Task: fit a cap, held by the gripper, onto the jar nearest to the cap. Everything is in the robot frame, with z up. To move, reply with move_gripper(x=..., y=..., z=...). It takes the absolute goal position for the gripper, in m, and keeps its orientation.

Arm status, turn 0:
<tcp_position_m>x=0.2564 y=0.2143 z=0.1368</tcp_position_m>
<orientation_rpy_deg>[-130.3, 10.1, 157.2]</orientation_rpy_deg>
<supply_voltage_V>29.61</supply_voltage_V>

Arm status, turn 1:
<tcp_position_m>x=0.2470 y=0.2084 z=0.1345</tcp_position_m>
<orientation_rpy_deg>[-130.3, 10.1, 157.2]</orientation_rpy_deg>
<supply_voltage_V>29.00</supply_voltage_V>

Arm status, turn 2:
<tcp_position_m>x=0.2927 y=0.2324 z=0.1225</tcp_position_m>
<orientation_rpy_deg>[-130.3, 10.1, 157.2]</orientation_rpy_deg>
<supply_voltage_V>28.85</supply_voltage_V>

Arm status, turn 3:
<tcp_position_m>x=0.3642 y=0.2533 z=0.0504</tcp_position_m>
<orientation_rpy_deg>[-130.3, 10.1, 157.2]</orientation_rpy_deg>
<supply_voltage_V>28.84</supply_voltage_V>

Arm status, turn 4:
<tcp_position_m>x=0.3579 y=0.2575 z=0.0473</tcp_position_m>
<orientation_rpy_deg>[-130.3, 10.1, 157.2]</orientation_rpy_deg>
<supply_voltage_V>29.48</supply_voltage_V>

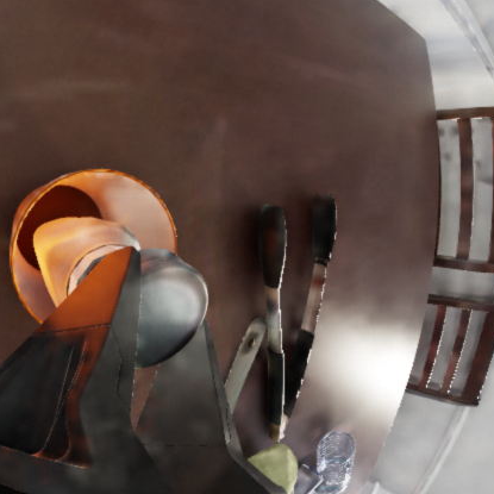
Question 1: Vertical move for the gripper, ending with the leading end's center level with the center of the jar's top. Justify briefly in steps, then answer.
Now at x=0.3579 y=0.2575 z=0.0473
Move by x=0.0000 y=0.0000 z=-0.0104
x: 0.3579 + 0.0000 = 0.3579
y: 0.2575 + 0.0000 = 0.2575
z: 0.0473 - 0.0104 = 0.0369
Answer: move_gripper(x=0.3579, y=0.2575, z=0.0369)
